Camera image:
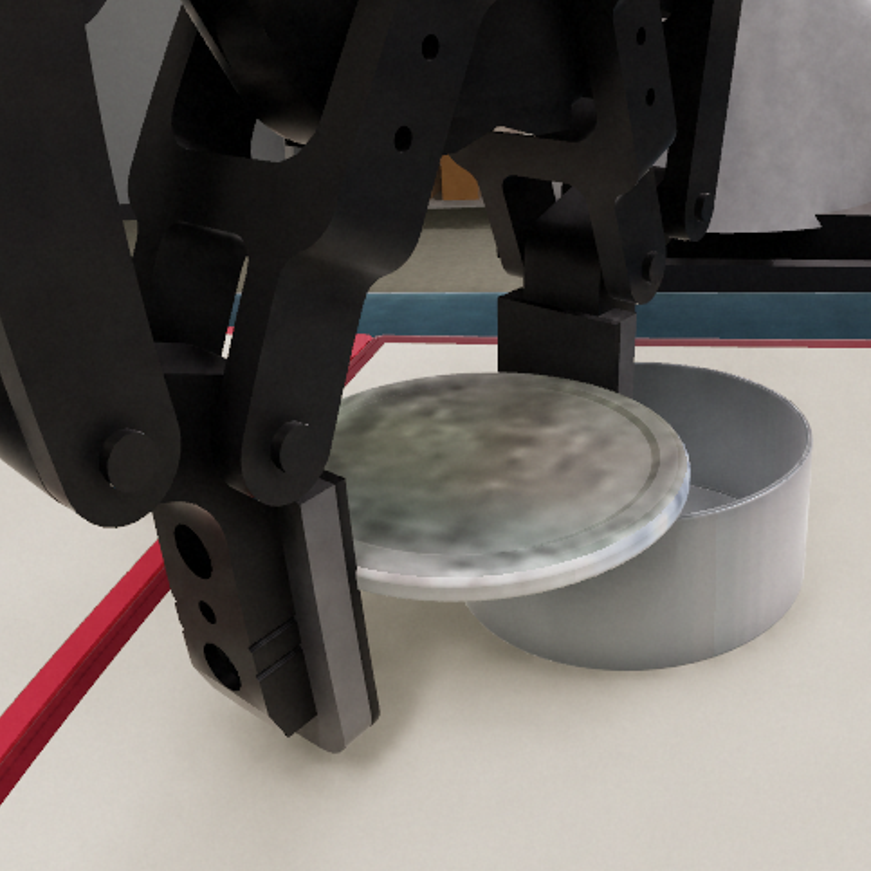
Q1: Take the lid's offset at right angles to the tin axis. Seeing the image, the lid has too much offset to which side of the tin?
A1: The left

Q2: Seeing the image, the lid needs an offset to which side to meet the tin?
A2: The right

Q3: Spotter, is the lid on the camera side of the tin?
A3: Yes

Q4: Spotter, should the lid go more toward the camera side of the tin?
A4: No

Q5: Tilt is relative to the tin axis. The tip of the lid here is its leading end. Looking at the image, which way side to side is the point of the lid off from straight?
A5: Left

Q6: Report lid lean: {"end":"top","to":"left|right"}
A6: {"end":"top","to":"right"}
